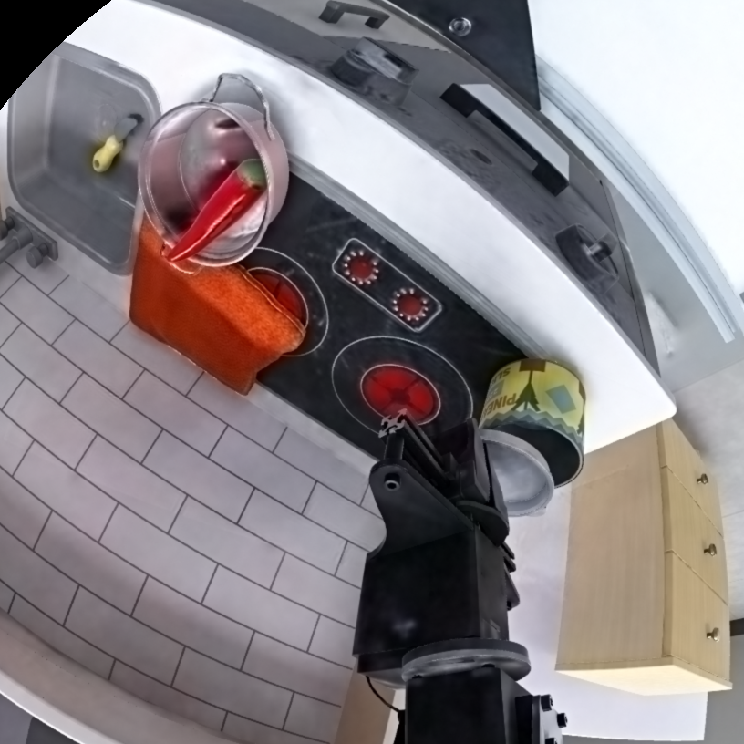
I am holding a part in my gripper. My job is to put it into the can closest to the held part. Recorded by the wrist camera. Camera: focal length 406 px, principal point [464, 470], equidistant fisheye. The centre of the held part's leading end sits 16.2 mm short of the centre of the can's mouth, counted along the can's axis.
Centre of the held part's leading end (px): [495, 468]
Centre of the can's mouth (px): [527, 459]
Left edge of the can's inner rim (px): [476, 449]
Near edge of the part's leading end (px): [500, 431]
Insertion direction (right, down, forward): [0.22, -0.80, 0.56]
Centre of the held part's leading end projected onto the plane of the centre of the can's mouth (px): [500, 444]
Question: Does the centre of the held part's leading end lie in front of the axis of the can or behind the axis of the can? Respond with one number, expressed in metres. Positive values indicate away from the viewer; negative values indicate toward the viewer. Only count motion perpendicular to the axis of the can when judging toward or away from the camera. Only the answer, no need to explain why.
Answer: -0.0084
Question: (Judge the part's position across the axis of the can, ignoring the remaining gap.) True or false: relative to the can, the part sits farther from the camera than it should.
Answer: False
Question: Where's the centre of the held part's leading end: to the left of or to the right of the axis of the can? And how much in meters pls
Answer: 0.0164 m left
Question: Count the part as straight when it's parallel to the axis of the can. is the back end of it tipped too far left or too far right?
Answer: left
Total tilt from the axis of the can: 4°
